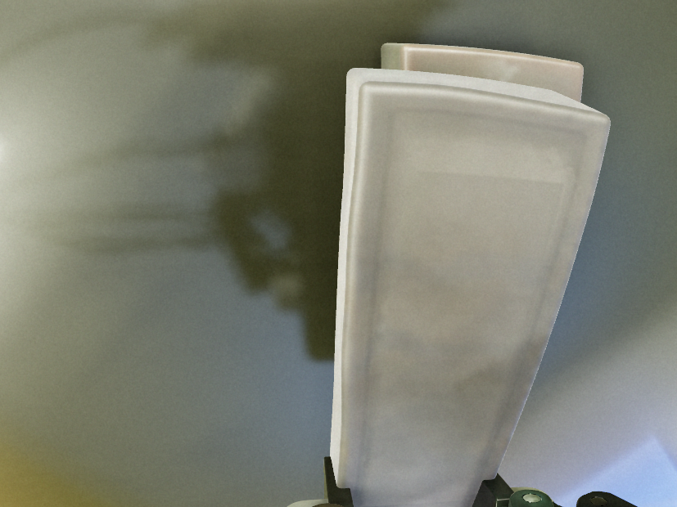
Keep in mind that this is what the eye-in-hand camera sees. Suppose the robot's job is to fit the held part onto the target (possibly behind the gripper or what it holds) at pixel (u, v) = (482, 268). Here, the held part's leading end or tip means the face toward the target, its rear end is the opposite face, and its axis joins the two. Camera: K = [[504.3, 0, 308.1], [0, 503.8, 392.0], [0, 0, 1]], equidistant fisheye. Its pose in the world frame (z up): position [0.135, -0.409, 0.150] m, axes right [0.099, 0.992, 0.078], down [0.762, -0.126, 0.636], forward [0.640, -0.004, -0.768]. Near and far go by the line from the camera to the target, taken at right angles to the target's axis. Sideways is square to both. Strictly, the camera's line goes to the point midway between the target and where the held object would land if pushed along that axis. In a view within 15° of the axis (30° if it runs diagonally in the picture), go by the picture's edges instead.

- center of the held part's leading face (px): (423, 319)
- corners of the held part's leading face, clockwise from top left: (343, 66), (555, 89), (458, 465), (328, 471)
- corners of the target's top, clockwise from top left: (400, 43), (586, 63), (519, 417), (387, 432)
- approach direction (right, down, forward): [-0.08, -0.64, 0.77]
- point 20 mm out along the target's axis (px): (509, 302)
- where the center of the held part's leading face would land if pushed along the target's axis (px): (413, 298)
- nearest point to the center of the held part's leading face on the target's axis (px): (497, 286)

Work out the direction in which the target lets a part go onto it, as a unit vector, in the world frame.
[0.00, 0.00, -1.00]

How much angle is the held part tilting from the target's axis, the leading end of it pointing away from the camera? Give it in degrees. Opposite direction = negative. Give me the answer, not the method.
-1.4

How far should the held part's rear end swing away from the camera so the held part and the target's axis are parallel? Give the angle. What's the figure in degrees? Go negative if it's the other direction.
-1.4

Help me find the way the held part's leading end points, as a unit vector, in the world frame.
[-0.06, 0.05, -1.00]

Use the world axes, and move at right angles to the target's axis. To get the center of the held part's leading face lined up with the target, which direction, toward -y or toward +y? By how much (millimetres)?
+y, 20.9 mm

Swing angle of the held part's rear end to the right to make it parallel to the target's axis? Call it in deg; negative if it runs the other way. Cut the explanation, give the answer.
4.1

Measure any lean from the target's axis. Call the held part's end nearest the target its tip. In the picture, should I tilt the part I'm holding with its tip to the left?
Yes

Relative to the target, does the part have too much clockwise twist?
Yes.

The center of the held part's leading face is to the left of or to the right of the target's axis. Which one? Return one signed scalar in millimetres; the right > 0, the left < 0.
-22.1

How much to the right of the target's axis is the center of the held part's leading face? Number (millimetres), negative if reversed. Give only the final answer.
-22.1

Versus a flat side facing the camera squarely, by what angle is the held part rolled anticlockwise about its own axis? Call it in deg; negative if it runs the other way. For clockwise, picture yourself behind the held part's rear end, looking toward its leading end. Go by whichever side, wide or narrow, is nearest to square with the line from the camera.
-24.6

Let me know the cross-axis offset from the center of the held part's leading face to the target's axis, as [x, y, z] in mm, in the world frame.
[-8.2, 20.9, 0.0]
